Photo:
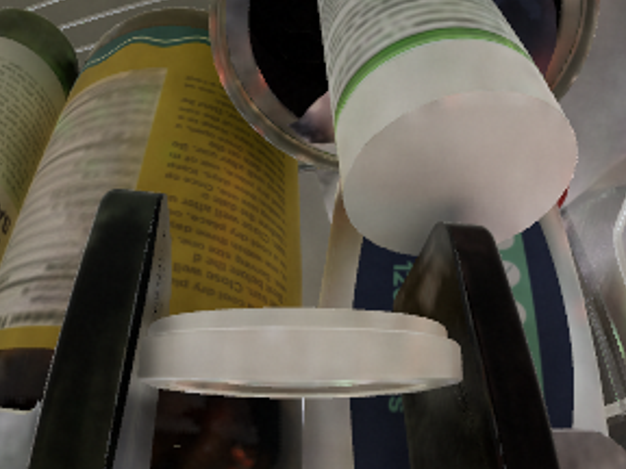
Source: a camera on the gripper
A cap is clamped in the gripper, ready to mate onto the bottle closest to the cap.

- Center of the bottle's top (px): [465, 188]
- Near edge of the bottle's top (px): [466, 90]
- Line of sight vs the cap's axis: 81°
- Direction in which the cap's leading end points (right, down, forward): [0.01, -0.88, 0.48]
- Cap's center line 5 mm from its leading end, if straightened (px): [298, 381]
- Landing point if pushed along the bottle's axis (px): [295, 229]
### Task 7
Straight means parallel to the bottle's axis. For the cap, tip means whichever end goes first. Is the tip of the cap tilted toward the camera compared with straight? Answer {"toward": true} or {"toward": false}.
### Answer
{"toward": true}
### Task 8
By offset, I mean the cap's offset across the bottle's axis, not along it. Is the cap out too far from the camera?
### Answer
Yes
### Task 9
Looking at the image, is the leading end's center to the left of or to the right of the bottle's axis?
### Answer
Left
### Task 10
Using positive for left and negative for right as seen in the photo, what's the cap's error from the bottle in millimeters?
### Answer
+21.0 mm
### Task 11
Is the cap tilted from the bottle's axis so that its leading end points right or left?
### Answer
Right
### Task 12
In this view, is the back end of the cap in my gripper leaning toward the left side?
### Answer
Yes
